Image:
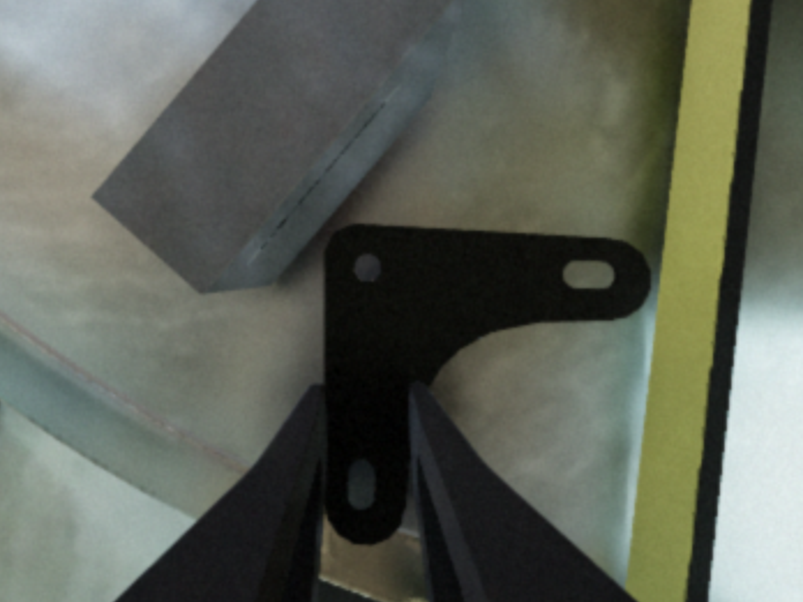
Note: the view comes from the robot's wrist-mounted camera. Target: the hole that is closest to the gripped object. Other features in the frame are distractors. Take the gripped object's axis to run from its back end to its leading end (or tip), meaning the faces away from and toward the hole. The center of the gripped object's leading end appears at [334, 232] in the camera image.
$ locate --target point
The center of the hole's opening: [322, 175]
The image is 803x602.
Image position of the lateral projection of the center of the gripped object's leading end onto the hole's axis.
[357, 204]
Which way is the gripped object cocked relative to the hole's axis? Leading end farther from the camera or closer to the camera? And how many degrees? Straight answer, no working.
Closer, 1°
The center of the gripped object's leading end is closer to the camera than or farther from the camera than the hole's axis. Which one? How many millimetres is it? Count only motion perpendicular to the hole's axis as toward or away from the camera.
Hard to tell from this view: somewhere between 9.0 mm closer and 3.0 mm farther. I'd look again from closer, or from another side.
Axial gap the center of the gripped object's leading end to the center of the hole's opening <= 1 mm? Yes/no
No
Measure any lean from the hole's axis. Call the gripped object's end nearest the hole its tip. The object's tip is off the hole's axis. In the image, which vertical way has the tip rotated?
Up
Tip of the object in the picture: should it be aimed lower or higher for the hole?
lower
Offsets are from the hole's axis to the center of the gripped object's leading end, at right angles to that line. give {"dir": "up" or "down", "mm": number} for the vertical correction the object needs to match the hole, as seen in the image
{"dir": "up", "mm": 8.5}
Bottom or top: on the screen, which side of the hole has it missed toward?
bottom
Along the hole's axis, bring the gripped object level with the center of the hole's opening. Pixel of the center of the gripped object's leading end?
[299, 202]
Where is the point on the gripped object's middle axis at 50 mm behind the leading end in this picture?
[483, 390]
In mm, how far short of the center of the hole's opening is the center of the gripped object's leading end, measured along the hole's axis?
10.9 mm
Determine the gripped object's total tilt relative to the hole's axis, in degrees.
7°
